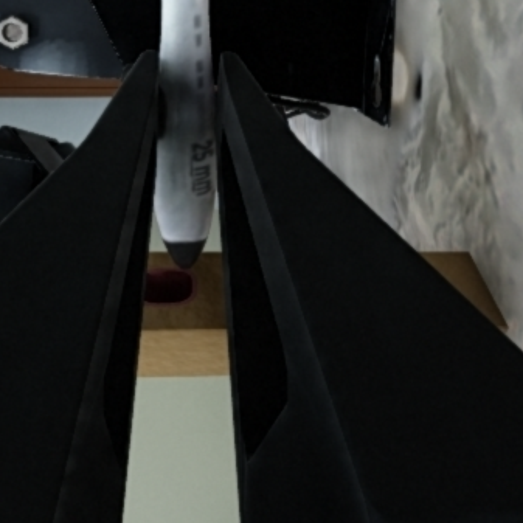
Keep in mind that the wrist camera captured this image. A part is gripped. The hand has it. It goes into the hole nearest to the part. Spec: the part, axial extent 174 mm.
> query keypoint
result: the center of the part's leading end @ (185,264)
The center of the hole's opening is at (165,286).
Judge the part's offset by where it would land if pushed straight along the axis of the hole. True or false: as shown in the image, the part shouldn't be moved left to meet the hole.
False
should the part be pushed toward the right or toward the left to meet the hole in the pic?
toward the left
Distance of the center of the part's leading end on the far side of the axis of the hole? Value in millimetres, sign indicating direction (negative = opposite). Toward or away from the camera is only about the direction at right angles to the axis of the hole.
+4
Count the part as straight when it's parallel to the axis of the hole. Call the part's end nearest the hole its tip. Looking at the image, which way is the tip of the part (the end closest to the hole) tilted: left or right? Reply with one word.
right
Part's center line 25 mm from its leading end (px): (183,196)
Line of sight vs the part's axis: 35°
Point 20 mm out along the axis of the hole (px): (165,235)
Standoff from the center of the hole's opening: 4 mm
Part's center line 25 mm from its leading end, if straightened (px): (187,197)
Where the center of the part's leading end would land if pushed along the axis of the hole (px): (185,272)
